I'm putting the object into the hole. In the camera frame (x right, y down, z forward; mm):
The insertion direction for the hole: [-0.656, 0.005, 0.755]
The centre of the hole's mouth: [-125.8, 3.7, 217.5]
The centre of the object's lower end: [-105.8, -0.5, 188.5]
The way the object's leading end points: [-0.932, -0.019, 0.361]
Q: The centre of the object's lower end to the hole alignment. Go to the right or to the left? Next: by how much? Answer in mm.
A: right, 4 mm
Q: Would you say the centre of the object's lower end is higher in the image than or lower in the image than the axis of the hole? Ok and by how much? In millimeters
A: higher, 4 mm
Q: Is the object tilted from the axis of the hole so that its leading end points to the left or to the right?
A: left
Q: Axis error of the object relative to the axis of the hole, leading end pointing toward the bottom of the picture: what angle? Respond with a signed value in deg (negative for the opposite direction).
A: -1.2
